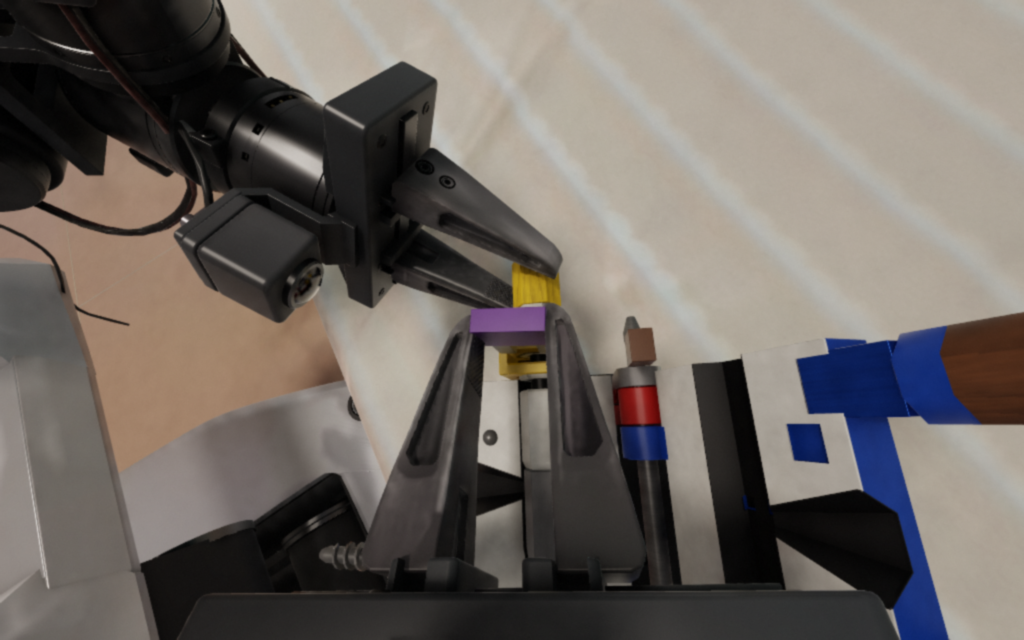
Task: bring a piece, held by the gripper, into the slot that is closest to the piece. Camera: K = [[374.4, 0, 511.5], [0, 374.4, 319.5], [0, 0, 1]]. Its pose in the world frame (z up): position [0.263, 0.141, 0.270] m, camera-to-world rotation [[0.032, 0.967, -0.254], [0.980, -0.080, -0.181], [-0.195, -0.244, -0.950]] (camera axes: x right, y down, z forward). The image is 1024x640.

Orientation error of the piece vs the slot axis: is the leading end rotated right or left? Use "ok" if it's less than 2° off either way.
ok
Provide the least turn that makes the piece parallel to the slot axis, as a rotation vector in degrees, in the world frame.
[-1, 4, 0]
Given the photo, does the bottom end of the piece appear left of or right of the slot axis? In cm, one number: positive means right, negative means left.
-0.2
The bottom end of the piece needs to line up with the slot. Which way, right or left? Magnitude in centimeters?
Right, 0.2 cm
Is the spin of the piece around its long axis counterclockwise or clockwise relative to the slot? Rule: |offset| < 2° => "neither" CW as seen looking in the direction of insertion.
Clockwise
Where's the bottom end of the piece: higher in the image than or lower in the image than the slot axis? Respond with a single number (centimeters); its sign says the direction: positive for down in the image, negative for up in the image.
-0.2
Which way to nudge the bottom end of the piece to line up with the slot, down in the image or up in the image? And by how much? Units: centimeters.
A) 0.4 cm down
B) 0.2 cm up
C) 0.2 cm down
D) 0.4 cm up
C
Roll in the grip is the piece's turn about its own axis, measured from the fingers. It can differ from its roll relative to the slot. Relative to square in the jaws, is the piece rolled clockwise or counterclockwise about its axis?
Clockwise
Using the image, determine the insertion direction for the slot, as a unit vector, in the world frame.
[0.00, 0.00, -1.00]
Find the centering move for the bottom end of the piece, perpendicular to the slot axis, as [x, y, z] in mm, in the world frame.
[1.8, 1.9, 0.0]
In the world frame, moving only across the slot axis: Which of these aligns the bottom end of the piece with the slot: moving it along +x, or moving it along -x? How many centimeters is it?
+x, 0.2 cm
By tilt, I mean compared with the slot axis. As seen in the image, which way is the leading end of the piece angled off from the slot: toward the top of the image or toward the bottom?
bottom
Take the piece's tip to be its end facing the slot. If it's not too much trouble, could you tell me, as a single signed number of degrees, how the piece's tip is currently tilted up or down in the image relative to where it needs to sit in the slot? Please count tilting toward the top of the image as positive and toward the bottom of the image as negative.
-4°
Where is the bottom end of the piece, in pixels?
(529, 350)
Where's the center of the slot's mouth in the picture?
(535, 355)
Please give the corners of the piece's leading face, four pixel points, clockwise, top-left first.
(503, 347), (557, 347), (557, 353), (503, 353)
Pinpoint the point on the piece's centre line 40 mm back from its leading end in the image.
(508, 321)
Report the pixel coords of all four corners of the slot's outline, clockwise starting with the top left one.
(506, 350), (564, 346), (565, 361), (507, 364)
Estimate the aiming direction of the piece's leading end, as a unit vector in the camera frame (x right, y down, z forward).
[0.21, 0.30, 0.93]
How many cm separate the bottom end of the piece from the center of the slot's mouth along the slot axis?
Can't tell exactly from nearly end-on: probably 0 to 0.6 cm. A look from the side would help.
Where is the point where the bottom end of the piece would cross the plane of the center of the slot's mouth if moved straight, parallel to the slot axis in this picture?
(531, 351)
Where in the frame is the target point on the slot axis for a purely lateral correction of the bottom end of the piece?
(534, 354)
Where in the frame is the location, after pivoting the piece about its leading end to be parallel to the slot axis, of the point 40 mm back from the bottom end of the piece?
(510, 329)
